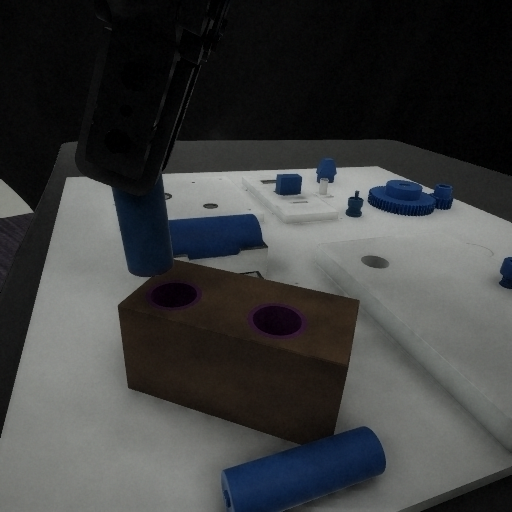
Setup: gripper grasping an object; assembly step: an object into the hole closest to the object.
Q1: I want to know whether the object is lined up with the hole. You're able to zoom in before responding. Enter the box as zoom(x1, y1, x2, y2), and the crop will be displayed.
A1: zoom(80, 170, 230, 320)
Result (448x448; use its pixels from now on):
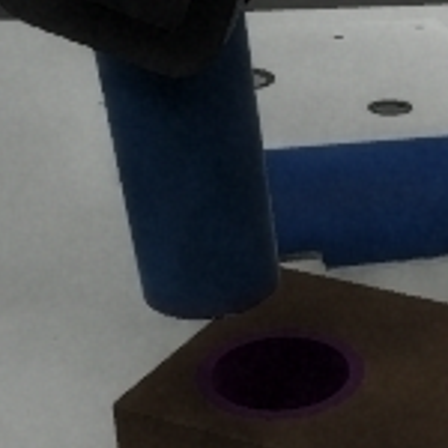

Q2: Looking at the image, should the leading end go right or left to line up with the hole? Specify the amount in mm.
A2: right, 7.4 mm

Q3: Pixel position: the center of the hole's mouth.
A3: (281, 371)

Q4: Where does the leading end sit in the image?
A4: (213, 287)

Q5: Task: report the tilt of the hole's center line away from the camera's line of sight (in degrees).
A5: 57°

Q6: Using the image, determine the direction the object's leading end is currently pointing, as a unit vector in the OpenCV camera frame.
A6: [0.01, 0.88, 0.47]

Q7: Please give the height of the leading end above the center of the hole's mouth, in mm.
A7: 11.7 mm

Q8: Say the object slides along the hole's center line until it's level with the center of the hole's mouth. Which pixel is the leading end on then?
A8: (219, 370)
